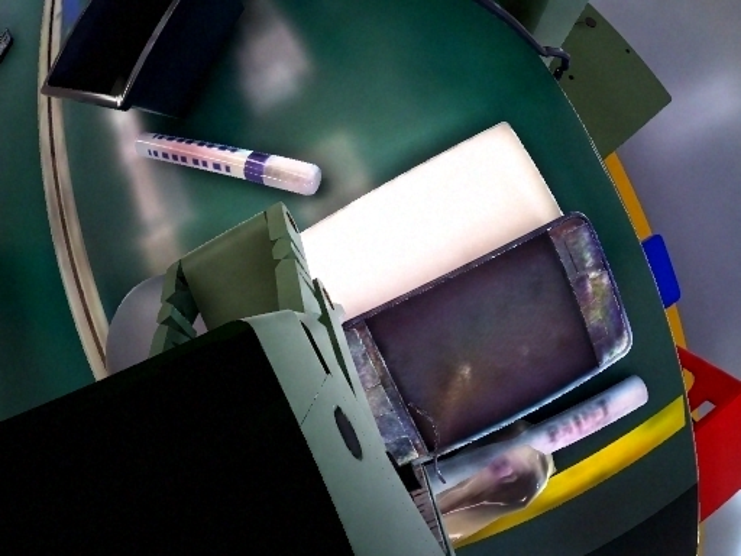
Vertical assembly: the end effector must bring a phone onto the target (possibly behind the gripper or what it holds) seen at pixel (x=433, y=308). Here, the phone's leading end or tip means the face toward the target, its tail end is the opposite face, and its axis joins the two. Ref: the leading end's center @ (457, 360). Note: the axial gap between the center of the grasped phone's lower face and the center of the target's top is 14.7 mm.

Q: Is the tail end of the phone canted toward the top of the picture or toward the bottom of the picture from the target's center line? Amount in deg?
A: 1° up

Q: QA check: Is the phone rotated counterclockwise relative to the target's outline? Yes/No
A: No

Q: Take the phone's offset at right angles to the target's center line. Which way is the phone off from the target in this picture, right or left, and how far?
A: Right, 10.3 mm

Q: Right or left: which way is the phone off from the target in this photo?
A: It's off to the right.

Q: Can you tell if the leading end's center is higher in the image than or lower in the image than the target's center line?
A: lower

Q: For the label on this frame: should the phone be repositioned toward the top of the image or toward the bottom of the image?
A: Top
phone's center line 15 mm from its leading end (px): (462, 368)
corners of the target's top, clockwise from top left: (235, 273), (506, 119), (619, 337), (353, 479)
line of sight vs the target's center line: 7°
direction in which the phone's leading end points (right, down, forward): [0.08, 0.00, 1.00]
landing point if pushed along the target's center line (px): (453, 353)
